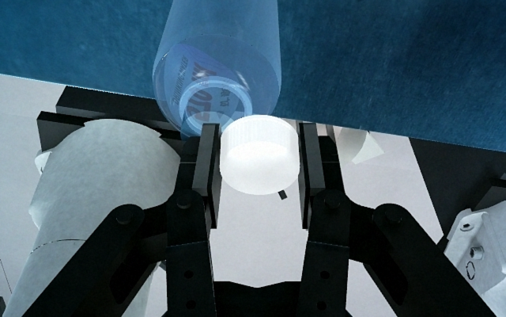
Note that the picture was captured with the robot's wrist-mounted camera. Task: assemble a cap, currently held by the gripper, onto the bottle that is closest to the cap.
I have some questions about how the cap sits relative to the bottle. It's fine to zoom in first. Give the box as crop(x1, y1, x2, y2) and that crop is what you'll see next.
crop(150, 10, 390, 250)
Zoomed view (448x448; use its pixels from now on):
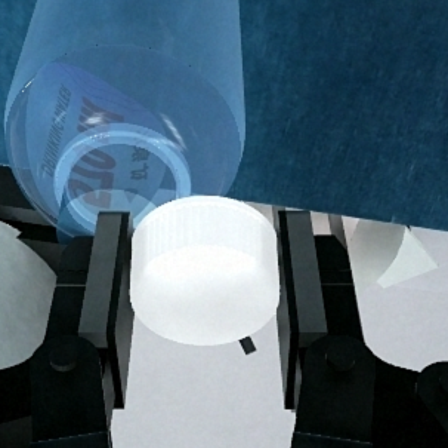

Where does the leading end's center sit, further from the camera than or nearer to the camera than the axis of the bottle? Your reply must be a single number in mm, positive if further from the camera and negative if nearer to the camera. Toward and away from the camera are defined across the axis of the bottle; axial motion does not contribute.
1.4

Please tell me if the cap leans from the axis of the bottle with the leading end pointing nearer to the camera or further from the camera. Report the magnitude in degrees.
5° nearer

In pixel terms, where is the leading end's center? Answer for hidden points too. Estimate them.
(204, 249)

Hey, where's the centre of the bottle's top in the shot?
(122, 190)

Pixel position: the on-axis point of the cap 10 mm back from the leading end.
(204, 284)

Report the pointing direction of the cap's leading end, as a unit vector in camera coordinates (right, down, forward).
[0.01, -0.75, 0.67]

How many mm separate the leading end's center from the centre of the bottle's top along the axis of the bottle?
17.4 mm

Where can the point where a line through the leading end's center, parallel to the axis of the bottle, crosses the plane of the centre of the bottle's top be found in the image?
(204, 199)

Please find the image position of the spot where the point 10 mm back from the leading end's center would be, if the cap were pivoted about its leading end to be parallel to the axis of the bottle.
(204, 281)
